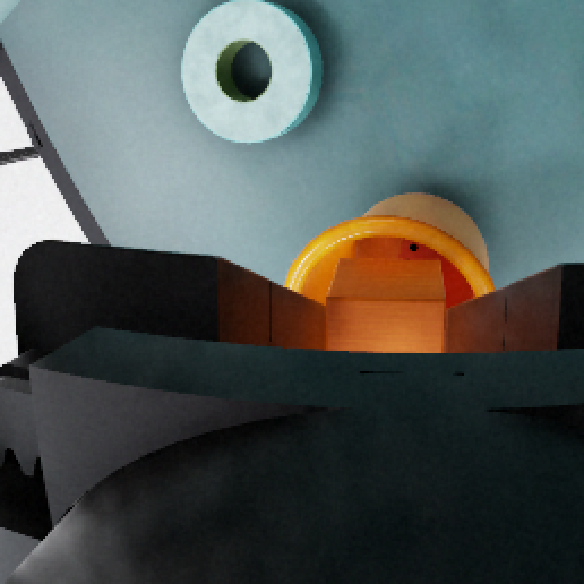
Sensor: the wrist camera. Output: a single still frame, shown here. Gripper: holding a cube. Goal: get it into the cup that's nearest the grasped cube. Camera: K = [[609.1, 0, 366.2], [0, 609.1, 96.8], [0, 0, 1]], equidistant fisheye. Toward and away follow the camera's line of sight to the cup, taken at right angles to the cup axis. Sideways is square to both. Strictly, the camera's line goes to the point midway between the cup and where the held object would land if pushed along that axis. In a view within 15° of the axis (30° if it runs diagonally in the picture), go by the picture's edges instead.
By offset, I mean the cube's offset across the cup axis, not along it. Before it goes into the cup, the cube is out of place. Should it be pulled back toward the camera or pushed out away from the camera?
Pushed out

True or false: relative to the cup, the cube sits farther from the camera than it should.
False

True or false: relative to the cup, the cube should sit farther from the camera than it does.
True

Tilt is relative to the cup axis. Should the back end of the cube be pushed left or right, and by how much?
Left, 9°

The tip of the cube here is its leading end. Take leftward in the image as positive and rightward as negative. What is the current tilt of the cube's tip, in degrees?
9°

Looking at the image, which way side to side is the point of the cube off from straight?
Left
